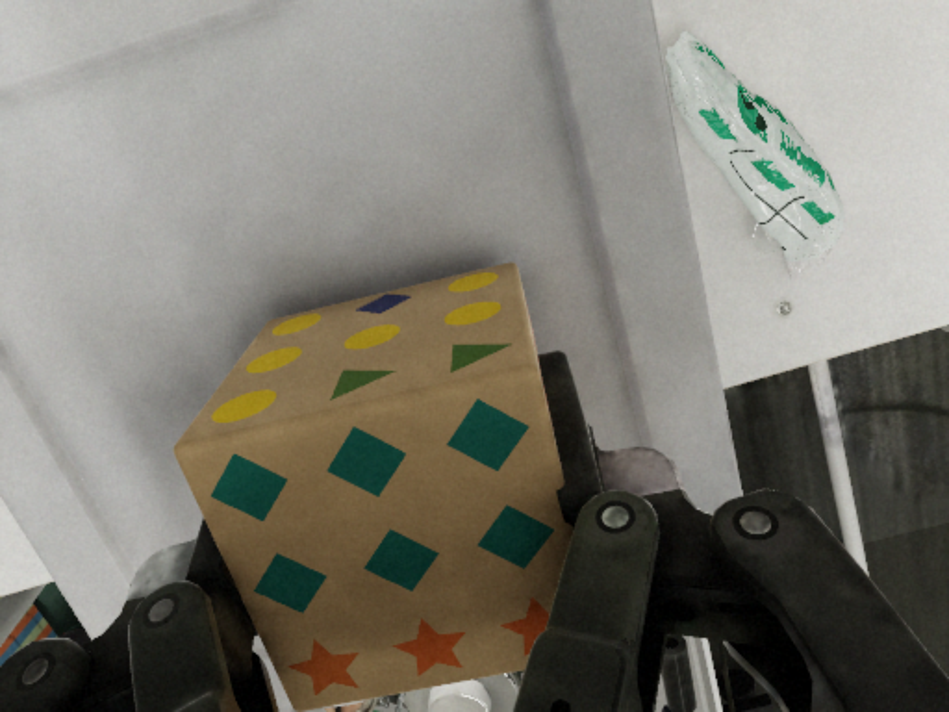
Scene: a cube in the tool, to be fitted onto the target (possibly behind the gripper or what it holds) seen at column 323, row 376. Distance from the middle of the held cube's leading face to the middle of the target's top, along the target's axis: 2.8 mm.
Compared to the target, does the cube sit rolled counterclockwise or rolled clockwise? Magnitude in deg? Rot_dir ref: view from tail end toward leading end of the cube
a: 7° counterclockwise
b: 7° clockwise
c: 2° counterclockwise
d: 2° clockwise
d
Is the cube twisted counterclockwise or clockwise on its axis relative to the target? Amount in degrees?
2° clockwise
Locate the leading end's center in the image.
(423, 403)
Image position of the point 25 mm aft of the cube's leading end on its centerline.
(416, 457)
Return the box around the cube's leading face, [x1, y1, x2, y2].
[266, 259, 567, 526]
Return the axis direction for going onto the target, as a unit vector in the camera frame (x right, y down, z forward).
[-0.01, -0.39, 0.92]
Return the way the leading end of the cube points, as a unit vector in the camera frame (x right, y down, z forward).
[0.00, -0.39, 0.92]
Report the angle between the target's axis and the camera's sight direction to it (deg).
27
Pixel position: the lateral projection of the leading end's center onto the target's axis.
(321, 381)
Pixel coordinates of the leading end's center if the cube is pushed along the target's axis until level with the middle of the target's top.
(424, 397)
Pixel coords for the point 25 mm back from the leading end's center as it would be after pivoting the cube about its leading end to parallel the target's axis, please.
(416, 457)
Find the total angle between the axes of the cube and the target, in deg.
0
